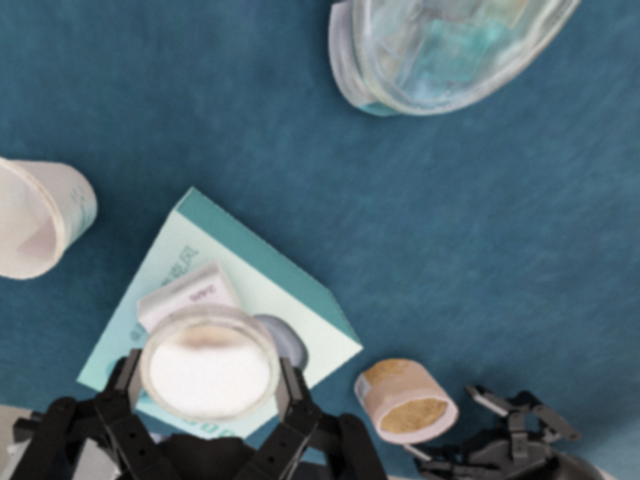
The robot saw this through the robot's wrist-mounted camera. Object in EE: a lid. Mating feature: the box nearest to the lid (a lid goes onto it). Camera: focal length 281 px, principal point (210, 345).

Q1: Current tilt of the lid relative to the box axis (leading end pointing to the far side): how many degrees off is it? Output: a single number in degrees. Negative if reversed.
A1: 1
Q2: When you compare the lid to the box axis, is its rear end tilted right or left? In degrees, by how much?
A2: Right, 1°
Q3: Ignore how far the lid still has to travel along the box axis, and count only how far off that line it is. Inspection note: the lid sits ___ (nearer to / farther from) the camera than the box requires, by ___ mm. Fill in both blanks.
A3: Nearer to, 29.2 mm
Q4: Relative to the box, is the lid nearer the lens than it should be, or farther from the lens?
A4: Nearer
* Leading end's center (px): (210, 362)
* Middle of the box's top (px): (209, 366)
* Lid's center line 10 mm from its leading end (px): (209, 372)
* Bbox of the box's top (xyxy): [75, 208, 364, 451]
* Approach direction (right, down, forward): [0.04, -0.59, 0.81]
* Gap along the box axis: 30.4 mm
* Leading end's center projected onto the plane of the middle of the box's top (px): (211, 335)
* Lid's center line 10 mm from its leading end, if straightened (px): (209, 373)
